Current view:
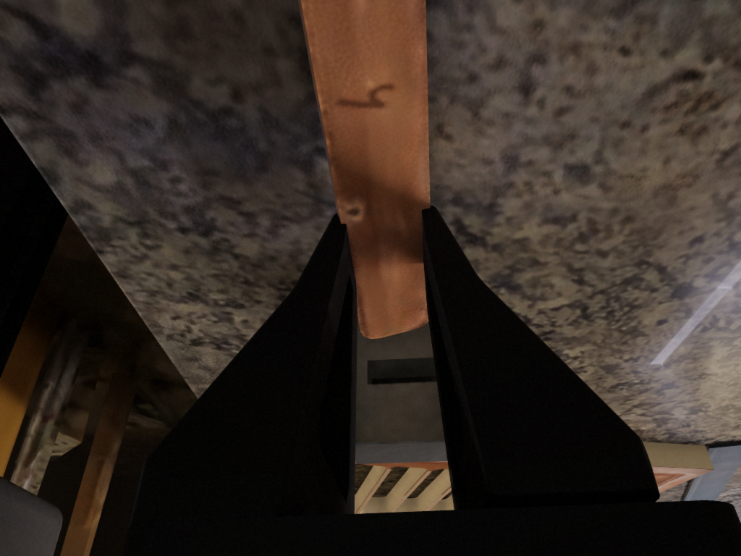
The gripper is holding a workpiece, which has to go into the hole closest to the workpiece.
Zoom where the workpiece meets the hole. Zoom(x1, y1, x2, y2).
zoom(180, 80, 520, 420)
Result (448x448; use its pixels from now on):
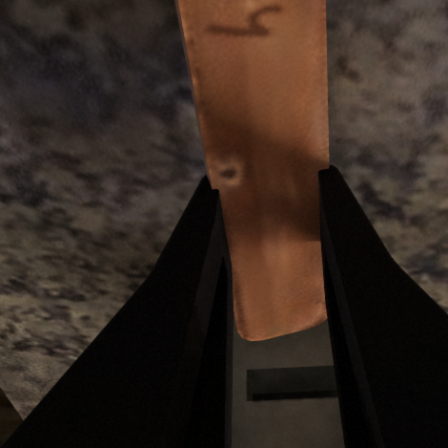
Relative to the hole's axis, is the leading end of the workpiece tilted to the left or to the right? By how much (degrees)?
1° left
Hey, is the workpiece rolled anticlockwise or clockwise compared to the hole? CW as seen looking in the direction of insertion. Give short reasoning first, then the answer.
Across its leading end, its midline runs from (244,333) to (321,314)
Matched to the hole, that would run from (243,325) to (322,321)
So it's rolled about 14° anticlockwise
Answer: anticlockwise
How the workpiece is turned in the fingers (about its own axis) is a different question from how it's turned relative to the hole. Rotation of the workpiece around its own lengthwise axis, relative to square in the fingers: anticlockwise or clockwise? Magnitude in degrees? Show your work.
Across its leading end, its midline runs from (244,333) to (321,314)
Square in the fingers, that would run from (243,326) to (322,321)
So it's rolled about 13° anticlockwise
Answer: 13° anticlockwise
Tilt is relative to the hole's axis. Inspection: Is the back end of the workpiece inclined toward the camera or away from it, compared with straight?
The back end is inclined 7° away from the camera.
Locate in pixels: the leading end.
(283,323)
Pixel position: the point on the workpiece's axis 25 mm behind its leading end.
(274,244)
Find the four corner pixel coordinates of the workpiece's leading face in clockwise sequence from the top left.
(241,322), (317,303), (325,324), (247,343)
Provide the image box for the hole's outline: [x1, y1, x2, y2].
[246, 365, 340, 401]
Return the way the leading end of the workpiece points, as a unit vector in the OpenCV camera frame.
[0.10, 0.67, 0.73]
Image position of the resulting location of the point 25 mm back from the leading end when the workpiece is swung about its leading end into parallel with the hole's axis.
(274,257)
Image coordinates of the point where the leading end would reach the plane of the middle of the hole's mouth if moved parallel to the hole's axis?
(291,384)
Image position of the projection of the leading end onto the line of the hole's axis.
(284,321)
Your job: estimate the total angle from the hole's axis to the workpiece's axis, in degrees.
7
